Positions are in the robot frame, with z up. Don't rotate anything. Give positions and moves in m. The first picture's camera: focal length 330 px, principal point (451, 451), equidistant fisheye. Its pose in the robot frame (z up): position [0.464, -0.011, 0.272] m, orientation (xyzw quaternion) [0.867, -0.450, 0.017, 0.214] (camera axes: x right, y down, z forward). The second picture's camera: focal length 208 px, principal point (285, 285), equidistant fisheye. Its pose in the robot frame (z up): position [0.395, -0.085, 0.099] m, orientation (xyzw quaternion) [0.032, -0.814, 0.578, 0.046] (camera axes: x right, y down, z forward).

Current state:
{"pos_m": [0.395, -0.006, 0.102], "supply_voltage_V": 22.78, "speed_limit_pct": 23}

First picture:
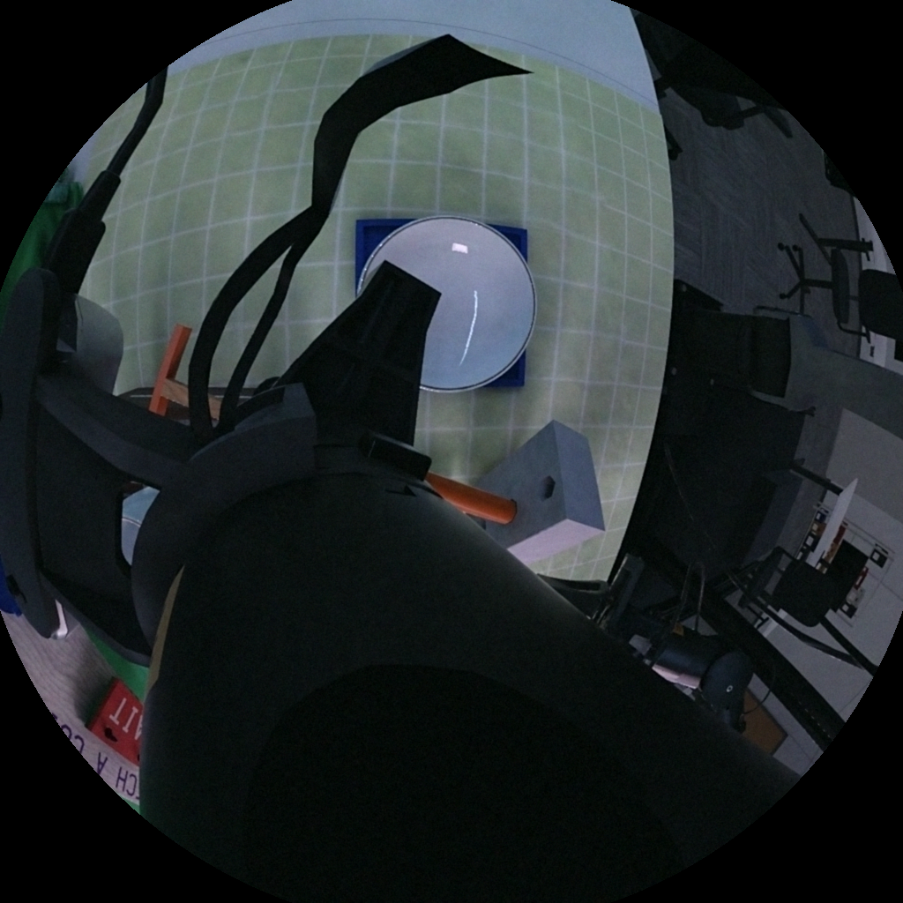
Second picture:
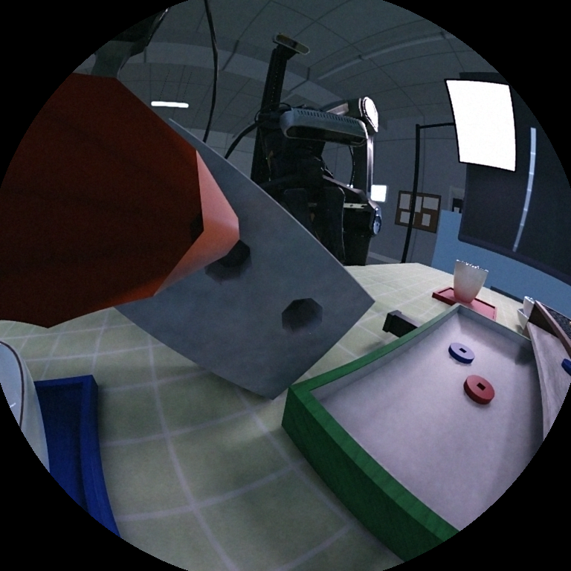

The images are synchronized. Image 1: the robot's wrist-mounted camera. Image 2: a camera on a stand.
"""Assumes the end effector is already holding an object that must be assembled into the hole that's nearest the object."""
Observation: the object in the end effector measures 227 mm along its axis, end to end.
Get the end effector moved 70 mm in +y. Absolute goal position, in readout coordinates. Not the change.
[0.395, 0.064, 0.102]
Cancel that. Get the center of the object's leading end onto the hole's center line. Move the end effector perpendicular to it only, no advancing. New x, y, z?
[0.391, -0.007, 0.090]
